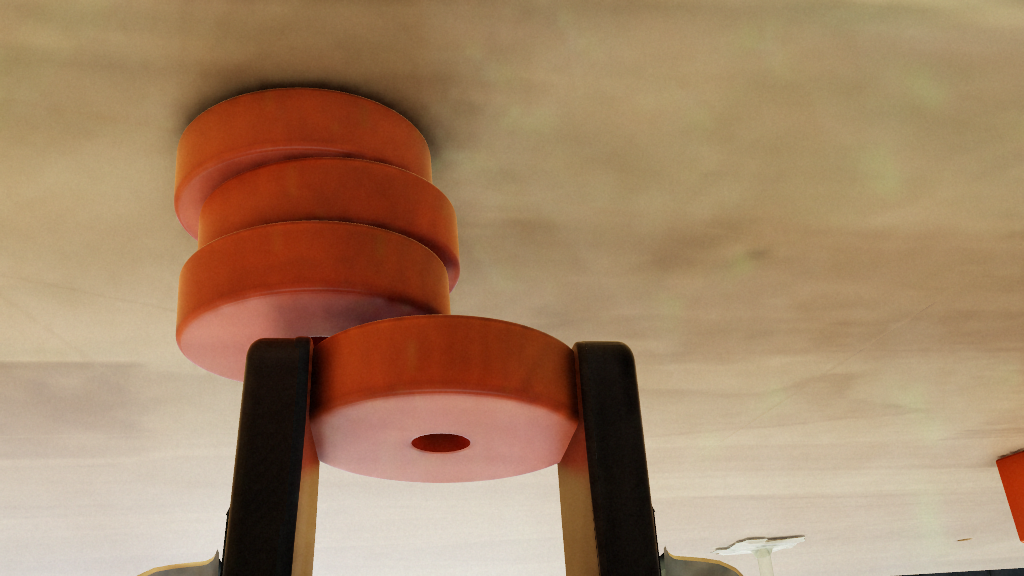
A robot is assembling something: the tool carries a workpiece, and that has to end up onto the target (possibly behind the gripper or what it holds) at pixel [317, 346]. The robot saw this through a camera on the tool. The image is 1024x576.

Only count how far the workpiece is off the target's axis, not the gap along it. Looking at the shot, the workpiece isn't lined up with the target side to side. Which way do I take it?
Left
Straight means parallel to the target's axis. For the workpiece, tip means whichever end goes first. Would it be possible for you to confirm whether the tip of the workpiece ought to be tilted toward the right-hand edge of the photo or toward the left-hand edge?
It ought to be tilted toward the left-hand edge.
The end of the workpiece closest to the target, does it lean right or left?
It leans right.
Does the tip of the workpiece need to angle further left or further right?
Further left
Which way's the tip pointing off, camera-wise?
Away from the camera.
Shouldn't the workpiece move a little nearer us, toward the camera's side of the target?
No
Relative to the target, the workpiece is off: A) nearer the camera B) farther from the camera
A
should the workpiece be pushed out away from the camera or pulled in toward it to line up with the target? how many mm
pushed out away from the camera, 5 mm
